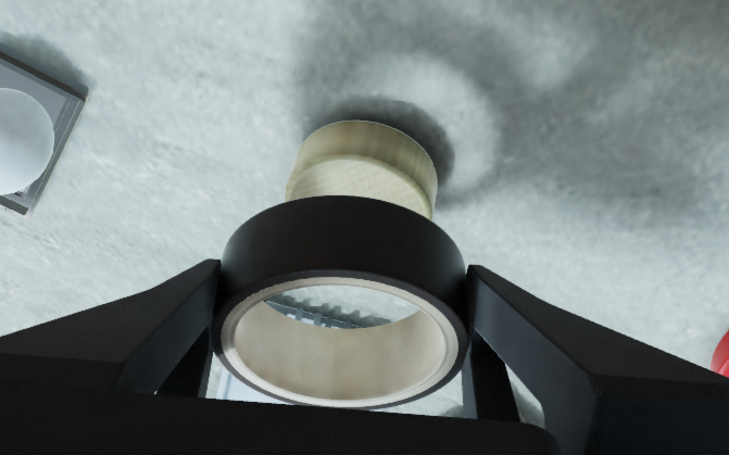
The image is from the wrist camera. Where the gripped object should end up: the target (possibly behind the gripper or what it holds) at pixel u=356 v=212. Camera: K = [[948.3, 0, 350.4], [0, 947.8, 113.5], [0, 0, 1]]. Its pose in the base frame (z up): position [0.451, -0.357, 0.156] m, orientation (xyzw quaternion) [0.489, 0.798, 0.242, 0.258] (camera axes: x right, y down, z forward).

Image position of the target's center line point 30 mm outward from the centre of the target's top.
(329, 324)
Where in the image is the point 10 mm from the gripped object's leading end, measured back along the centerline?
(340, 316)
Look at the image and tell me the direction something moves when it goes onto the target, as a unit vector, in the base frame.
[0.00, 0.00, -1.00]
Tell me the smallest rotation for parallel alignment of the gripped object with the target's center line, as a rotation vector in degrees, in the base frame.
[9, 0, 0]
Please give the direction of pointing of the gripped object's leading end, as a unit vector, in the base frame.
[-0.01, -0.15, -0.99]
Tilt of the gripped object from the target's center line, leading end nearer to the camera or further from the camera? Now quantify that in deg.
3 degrees nearer
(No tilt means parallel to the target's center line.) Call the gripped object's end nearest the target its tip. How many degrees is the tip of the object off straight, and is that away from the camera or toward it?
3°, toward the camera
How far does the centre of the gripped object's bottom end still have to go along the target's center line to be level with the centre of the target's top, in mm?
17 mm
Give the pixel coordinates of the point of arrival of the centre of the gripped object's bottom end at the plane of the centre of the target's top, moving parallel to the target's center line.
(357, 212)
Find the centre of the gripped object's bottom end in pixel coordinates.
(343, 273)
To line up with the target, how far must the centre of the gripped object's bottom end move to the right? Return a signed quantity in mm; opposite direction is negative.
0
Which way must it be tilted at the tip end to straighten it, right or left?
right
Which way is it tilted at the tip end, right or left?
left
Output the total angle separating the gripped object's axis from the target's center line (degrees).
9
